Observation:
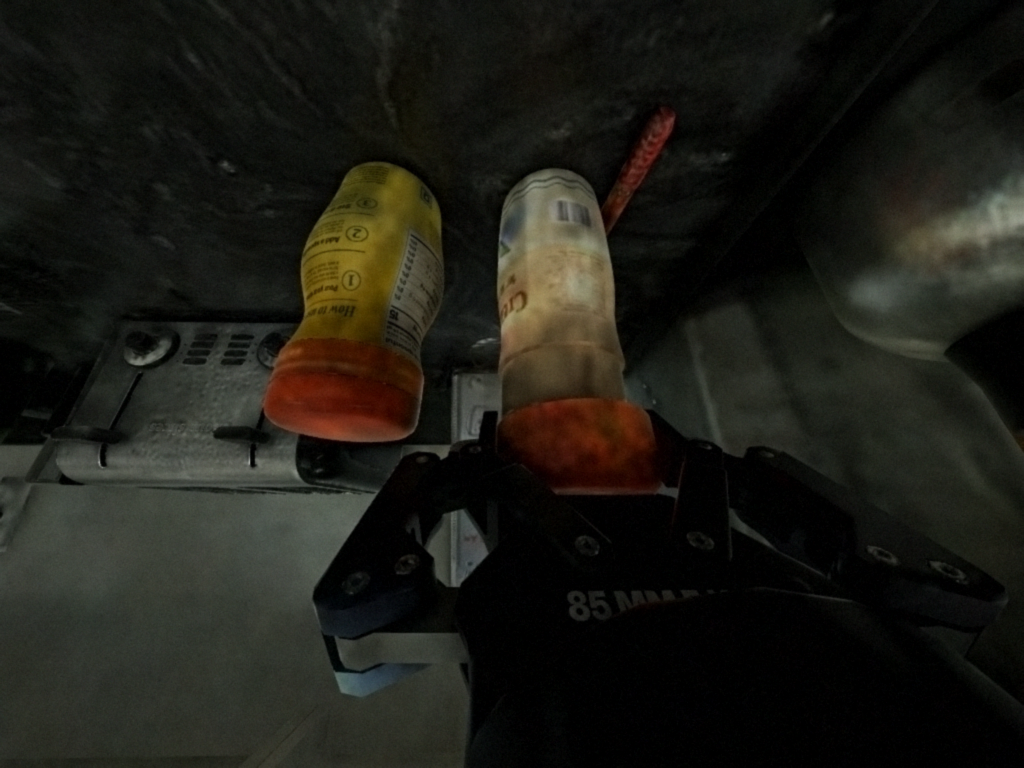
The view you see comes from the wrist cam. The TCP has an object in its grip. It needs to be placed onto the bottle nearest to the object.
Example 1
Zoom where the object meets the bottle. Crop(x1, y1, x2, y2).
crop(410, 230, 700, 520)
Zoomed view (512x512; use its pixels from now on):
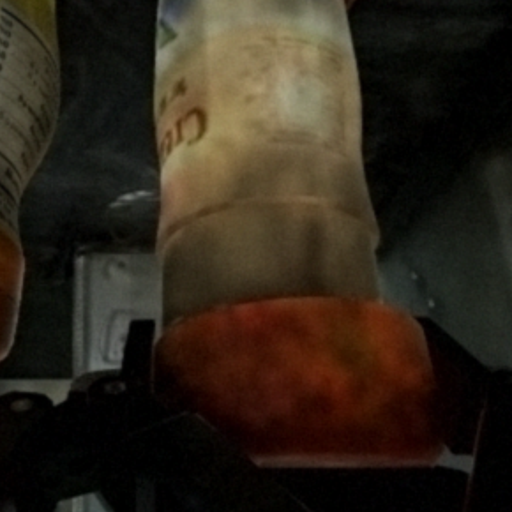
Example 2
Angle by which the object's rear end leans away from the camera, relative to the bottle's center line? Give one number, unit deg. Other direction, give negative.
-5
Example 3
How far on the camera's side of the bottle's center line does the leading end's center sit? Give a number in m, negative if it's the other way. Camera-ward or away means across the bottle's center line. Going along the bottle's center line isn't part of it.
+0.0141
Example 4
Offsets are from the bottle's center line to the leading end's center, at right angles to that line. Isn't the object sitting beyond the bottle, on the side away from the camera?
No
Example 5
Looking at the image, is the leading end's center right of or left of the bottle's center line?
right
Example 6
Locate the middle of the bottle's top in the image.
(270, 335)
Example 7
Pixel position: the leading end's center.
(282, 353)
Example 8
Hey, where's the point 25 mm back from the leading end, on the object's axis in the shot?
(292, 443)
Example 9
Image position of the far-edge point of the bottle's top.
(273, 361)
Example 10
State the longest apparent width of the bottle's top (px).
223 px
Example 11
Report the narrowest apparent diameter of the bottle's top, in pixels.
62 px
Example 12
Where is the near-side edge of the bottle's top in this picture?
(266, 297)
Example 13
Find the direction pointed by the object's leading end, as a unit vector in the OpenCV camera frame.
[-0.01, -0.88, 0.48]
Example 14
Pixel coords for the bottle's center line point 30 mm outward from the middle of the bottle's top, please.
(277, 433)
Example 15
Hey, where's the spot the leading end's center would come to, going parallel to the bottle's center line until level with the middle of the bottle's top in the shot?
(280, 321)
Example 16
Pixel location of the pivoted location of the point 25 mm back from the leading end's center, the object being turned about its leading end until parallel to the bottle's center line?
(289, 444)
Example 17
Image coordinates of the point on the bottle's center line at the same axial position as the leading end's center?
(272, 365)
